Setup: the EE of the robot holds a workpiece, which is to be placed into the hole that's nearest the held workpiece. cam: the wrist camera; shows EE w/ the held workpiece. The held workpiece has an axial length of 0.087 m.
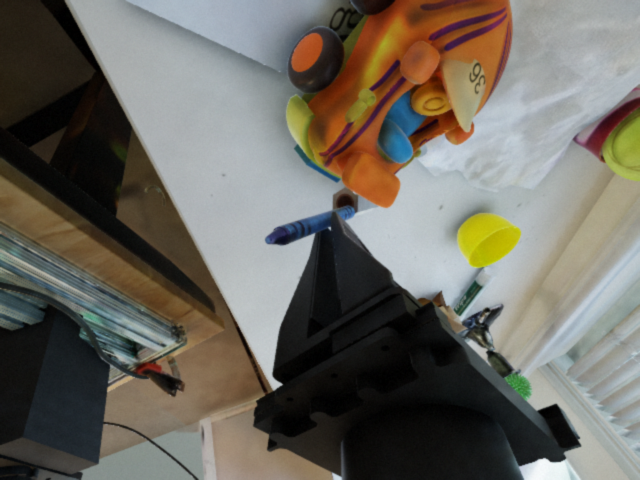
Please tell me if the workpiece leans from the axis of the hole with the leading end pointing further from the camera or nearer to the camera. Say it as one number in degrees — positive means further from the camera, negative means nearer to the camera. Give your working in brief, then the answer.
If it were straight, the workpiece would be seen about 24° from end-on
It's seen about 23° from end-on
Its rear end leans 24 - 23 = 1° nearer to the camera, so its leading end points further from the camera
Answer: 1
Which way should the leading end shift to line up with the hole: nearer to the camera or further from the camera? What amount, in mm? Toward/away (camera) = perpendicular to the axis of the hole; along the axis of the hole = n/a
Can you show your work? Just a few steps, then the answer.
Leading end at (348, 212), hole at (344, 203)
Gap along the axis ≈ 2.1 mm
Pushed straight in, it lands at (349, 211)
Its miss has a component of 2.9 px nearer to the camera
Scale that way ≈ 1.43 px/mm
Offset = 2.9 / 1.43 = 2.0 mm
Answer: further, 2.0 mm
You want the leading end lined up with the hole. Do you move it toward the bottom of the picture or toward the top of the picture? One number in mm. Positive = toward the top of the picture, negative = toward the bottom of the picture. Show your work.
Leading end at (348, 212), hole at (344, 203)
Gap along the axis ≈ 2.1 mm
Pushed straight in, it lands at (349, 211)
Its miss has a component of 9.4 px toward the bottom of the picture
Scale that way ≈ 1.57 px/mm
Offset = 9.4 / 1.57 = 6.0 mm
Answer: 6.0
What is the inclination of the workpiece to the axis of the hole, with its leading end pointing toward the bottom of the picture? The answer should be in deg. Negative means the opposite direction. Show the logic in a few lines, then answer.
Leading end at (348, 212)
50 mm back along its center line: (311, 225)
If it were straight, that would be at (309, 222)
The difference has a component of 2.8 px toward the bottom of the picture
At about 1.99 px/mm, that's 2.8 / 1.99 = 1.4 mm
Its rear end leans asin(1.4 / 50) = 2° that way, so its leading end points toward the top of the picture
Answer: -2
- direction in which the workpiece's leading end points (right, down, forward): [0.45, -0.20, 0.87]
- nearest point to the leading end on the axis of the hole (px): (343, 203)
